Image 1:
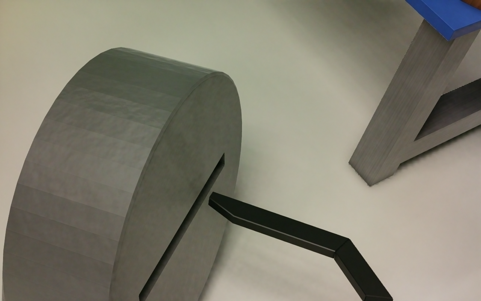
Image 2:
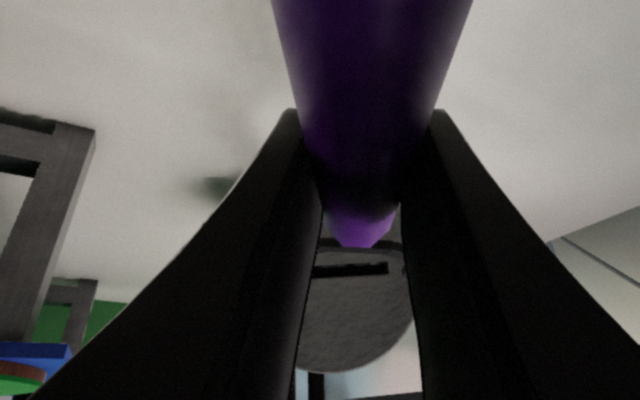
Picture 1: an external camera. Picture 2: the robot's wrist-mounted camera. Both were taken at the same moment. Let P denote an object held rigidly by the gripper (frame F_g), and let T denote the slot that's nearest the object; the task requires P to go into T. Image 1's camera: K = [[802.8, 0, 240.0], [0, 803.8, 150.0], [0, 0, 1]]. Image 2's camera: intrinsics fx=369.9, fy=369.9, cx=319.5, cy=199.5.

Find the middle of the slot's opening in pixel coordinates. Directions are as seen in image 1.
(185, 224)

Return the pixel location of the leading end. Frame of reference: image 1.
(173, 255)

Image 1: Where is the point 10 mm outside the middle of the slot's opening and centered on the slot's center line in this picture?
(211, 232)

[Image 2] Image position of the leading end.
(354, 273)

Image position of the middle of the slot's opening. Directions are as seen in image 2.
(326, 271)

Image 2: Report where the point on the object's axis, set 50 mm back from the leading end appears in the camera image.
(355, 256)

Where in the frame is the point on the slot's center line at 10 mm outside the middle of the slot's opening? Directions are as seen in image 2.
(325, 269)

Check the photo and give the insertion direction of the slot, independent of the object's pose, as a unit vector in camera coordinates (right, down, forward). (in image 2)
[0.07, 0.28, 0.96]

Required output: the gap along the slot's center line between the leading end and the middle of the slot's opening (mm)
3.0 mm

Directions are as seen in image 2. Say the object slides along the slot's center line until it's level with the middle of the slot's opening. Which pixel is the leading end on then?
(354, 273)

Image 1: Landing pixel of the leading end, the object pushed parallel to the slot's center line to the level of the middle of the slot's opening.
(165, 253)

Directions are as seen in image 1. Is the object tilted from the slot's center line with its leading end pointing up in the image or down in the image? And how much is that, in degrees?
Up, 2°

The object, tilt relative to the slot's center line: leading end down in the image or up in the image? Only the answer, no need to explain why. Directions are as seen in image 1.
Up

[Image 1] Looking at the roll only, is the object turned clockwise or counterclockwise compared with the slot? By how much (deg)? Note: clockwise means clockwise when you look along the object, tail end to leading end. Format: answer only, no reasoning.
Clockwise, 6°

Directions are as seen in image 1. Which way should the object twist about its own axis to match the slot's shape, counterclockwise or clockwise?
Counterclockwise

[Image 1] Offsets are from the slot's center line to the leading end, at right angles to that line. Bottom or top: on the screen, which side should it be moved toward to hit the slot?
top

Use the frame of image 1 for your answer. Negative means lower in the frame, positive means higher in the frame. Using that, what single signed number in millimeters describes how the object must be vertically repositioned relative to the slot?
+11.7 mm

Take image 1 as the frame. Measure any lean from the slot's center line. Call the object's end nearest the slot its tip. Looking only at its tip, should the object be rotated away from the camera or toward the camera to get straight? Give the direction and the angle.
Away from the camera, 3°

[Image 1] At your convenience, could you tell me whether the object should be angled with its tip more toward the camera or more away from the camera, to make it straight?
Away

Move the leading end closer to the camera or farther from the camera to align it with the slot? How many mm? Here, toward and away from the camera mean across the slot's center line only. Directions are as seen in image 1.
Farther, 11.4 mm
